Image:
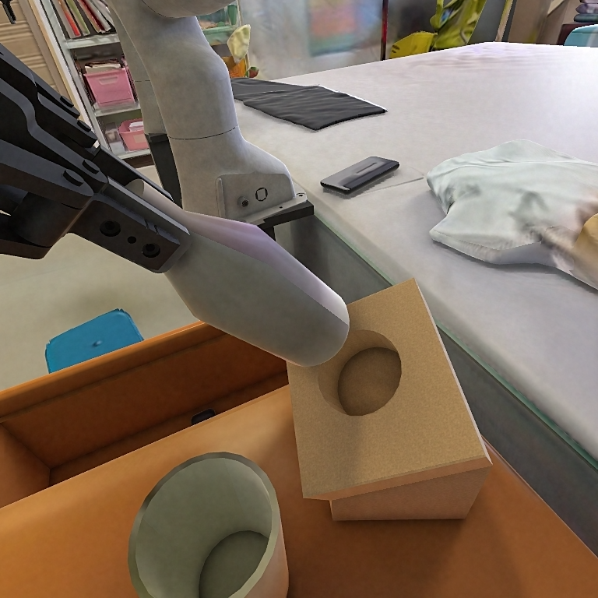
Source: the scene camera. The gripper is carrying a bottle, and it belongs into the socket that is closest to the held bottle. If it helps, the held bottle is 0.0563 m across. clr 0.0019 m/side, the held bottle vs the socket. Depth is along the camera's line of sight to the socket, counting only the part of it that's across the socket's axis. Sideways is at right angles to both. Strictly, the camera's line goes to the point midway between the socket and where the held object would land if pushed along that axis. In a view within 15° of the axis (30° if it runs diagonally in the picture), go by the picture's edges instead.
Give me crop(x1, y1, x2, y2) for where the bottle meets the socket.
crop(150, 180, 440, 470)
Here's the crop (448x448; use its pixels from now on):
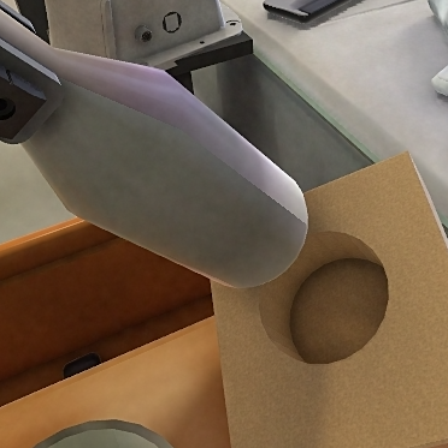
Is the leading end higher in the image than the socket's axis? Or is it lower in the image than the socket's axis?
higher
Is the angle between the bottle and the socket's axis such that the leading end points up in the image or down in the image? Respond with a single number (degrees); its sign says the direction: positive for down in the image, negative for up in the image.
-5
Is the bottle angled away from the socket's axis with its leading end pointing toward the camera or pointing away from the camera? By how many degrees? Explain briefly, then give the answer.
Leading end at x=257, y=231
50 mm back along its center line: x=191, y=188
If it were straight, that would be at x=200, y=181
The difference has a component of 2.2 px away from the camera
At about 1.86 px/mm, that's 2.2 / 1.86 = 1.2 mm
Its rear end leans asin(1.2 / 50) = 1° that way, so its leading end points toward the camera
Final answer: toward, 1°
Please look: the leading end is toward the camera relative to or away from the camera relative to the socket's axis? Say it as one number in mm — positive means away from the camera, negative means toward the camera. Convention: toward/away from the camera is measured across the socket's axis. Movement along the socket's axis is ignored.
33.5
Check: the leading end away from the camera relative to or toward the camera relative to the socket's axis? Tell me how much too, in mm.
away, 33.5 mm
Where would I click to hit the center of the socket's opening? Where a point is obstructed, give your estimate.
x=320, y=294
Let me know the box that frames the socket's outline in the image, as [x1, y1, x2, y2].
[258, 230, 388, 364]
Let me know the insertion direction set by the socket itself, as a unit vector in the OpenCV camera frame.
[0.48, 0.45, 0.75]
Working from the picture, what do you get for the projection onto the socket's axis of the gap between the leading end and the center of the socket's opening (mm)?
20.0 mm
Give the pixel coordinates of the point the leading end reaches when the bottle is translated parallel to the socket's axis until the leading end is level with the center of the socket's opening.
x=276, y=247
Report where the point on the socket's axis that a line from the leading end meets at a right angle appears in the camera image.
x=302, y=279
